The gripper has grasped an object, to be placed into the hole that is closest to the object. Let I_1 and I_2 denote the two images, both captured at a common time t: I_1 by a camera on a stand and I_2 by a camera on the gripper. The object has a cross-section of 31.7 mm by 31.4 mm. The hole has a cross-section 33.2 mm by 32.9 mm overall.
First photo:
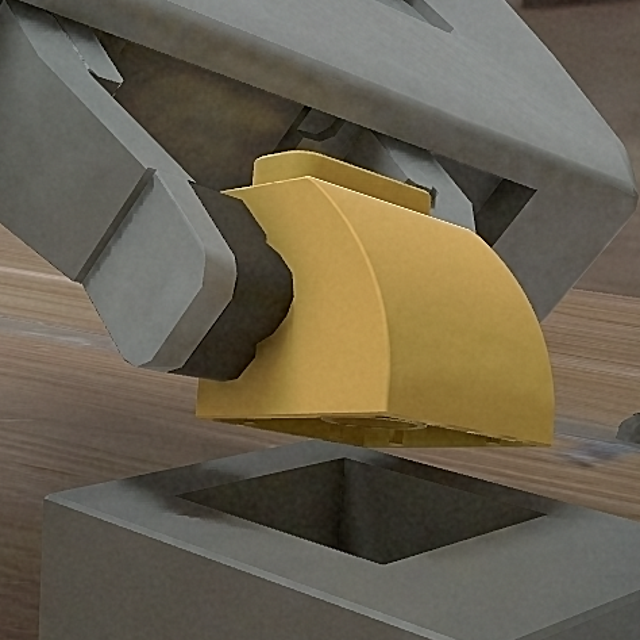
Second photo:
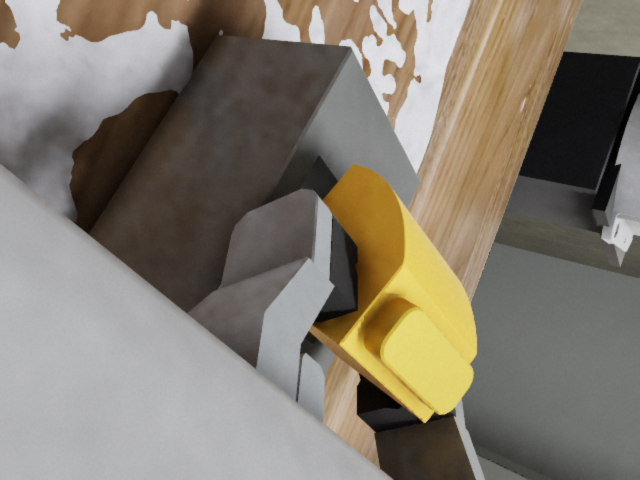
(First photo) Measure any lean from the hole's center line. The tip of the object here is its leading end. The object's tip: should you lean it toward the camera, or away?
away
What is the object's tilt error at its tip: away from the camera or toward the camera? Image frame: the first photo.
The tip is off by 19° toward the camera.
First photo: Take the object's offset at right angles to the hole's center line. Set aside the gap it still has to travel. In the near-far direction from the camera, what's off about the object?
It's too far from the camera.
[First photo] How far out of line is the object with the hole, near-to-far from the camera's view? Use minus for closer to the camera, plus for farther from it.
+1.6 mm
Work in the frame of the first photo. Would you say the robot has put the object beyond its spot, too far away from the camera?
Yes
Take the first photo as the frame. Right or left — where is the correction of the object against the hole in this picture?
Left
